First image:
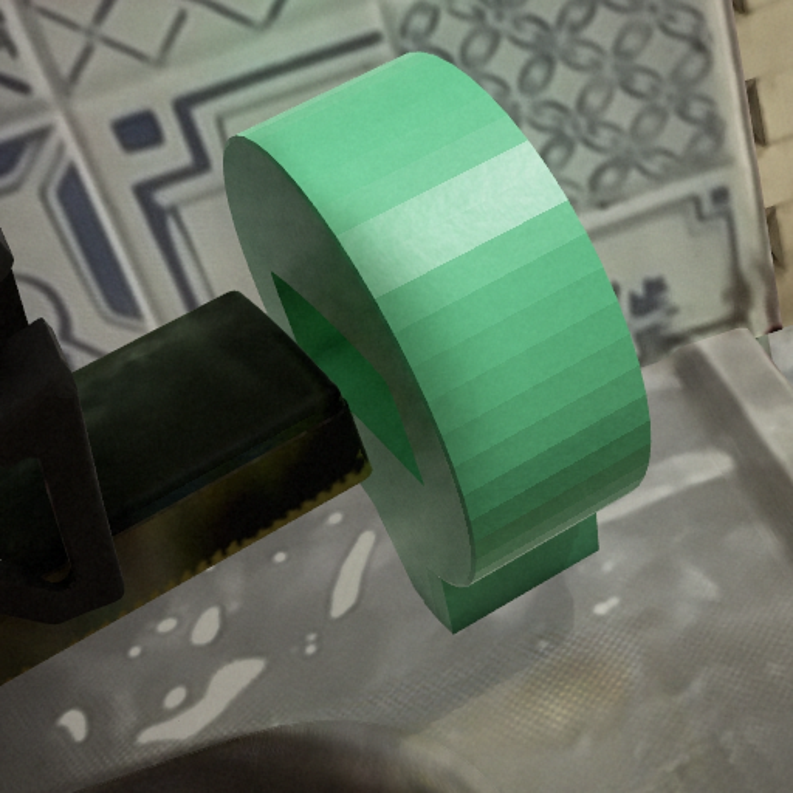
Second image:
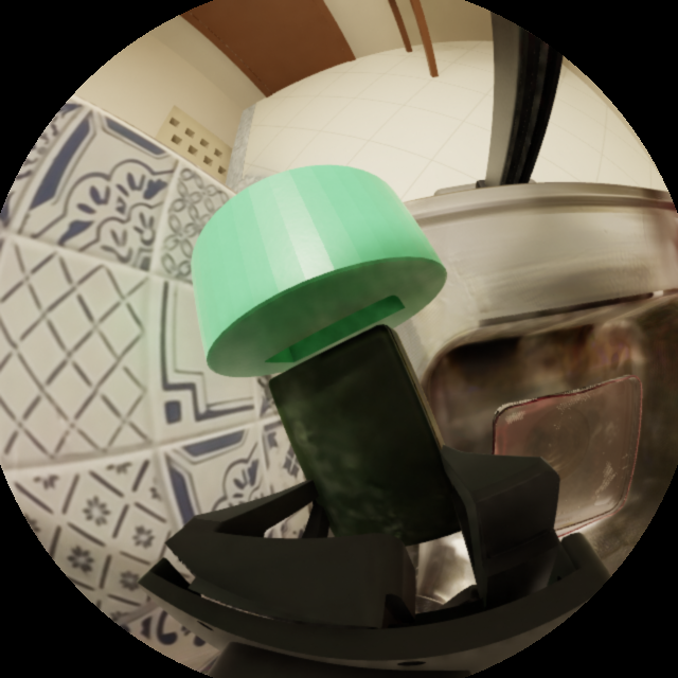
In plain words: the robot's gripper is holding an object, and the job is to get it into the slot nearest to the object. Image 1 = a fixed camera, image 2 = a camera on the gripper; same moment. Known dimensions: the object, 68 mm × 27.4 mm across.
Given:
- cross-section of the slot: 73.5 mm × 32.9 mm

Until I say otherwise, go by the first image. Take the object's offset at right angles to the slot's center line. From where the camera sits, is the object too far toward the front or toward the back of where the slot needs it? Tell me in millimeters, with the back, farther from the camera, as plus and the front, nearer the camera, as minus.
+5.3 mm
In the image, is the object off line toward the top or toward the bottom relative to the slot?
Toward the top
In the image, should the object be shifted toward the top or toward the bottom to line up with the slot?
Toward the bottom
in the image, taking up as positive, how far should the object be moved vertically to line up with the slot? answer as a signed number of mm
-3.7 mm
